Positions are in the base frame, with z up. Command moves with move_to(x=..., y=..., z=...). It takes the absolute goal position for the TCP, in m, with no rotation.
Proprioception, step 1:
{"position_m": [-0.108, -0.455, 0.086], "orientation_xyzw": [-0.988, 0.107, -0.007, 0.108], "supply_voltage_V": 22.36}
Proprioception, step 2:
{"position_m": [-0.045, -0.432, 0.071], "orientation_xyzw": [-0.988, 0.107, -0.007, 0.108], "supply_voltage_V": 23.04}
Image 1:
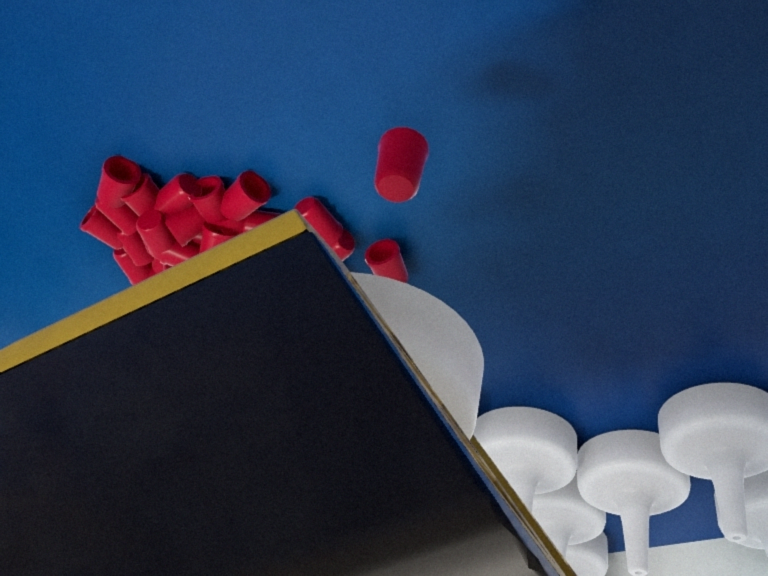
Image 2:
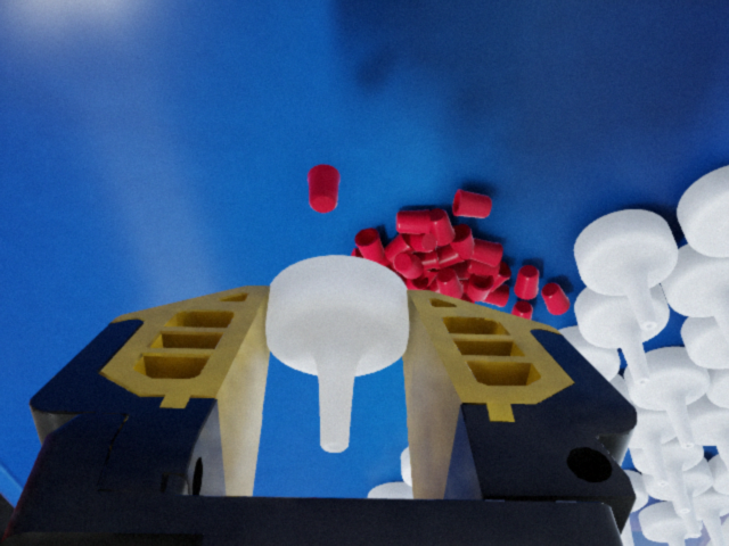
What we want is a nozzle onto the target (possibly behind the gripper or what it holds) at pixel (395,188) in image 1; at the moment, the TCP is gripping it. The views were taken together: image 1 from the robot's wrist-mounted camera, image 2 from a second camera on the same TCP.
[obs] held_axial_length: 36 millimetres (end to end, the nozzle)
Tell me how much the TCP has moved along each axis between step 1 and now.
[0.063, 0.023, -0.015]

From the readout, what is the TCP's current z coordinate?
0.071 m

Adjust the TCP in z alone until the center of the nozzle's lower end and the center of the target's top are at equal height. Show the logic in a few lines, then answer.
Now at [-0.045, -0.432, 0.071]
Move by [0.000, 0.000, -0.029]
x: -0.045 + 0.000 = -0.045
y: -0.432 + 0.000 = -0.432
z: 0.071 - 0.029 = 0.042
Answer: move_to(x=-0.045, y=-0.432, z=0.042)
